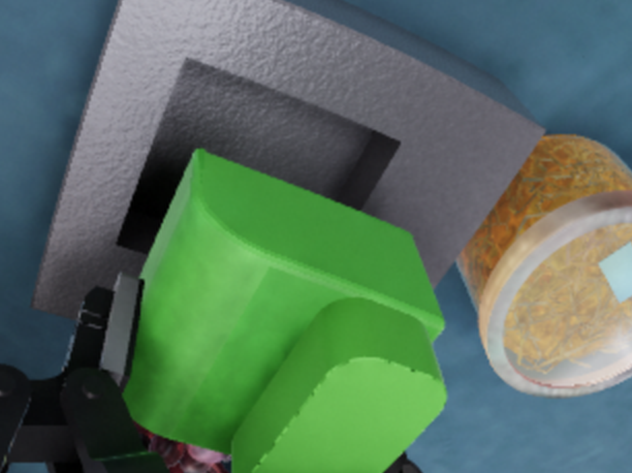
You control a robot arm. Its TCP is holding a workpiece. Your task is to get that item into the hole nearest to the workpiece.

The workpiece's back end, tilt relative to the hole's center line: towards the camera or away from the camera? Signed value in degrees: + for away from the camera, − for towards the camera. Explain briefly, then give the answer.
If it were straight, the workpiece would be seen about 38° from end-on
It's seen about 37° from end-on
Its back end leans 38 - 37 = 1° towards the camera, so its leading end points away from the camera
Final answer: -1

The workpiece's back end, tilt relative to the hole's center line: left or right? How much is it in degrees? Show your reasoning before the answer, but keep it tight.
Leading end at [260, 280]
50 mm back along its center line: [268, 417]
If it were straight, that would be at [269, 420]
The difference has a component of 1.2 px left
At about 4.5 px/mm, that's 1.2 / 4.5 = 0.3 mm
Its back end leans asin(0.3 / 50) = 0° that way
Final answer: 0 degrees

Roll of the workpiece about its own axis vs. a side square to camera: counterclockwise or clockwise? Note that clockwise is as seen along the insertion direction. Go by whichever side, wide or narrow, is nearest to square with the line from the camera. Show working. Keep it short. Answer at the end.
Across its leading end, its midline runs from [153, 244] to [356, 315]
Square to the camera, that would run from [148, 288] to [372, 274]
So it's rolled about 28° clockwise
Final answer: Clockwise

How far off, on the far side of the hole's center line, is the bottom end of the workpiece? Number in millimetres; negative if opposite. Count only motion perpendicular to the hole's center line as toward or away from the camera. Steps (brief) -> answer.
Leading end at [260, 280], hole at [252, 193]
Gap along the axis ≈ 22.1 mm
Pushed straight in, it lands at [256, 236]
Its miss has a component of 42.9 px away from the camera
Scale that way ≈ 2.82 px/mm
Offset = 42.9 / 2.82 = 15.2 mm
Final answer: 15.2
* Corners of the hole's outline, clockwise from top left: [185, 56], [402, 142], [303, 303], [115, 245]
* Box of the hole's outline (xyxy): [115, 56, 402, 303]
